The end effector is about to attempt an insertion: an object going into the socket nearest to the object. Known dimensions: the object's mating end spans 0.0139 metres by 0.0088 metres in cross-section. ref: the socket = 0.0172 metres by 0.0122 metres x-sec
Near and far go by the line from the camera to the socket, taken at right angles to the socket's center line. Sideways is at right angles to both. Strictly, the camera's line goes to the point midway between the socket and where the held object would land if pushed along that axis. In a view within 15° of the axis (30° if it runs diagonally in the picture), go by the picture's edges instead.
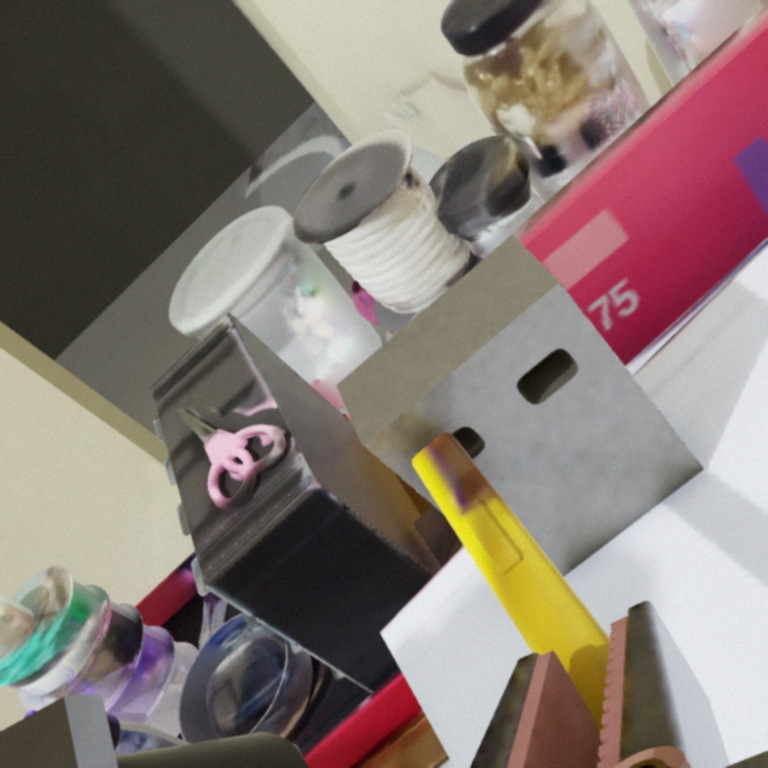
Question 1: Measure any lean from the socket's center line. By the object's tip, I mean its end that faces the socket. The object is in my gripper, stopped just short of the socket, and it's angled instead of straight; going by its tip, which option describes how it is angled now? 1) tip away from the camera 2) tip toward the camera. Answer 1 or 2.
1
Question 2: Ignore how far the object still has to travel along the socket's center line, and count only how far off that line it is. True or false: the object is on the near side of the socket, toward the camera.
True
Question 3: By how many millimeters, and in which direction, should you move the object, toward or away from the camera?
6 mm away from the camera
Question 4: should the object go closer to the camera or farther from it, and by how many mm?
farther from the camera, 6 mm
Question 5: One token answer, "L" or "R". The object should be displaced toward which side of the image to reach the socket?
R
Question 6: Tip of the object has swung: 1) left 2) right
1
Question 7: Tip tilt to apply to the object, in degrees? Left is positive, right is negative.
-4°
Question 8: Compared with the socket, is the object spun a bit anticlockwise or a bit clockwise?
clockwise
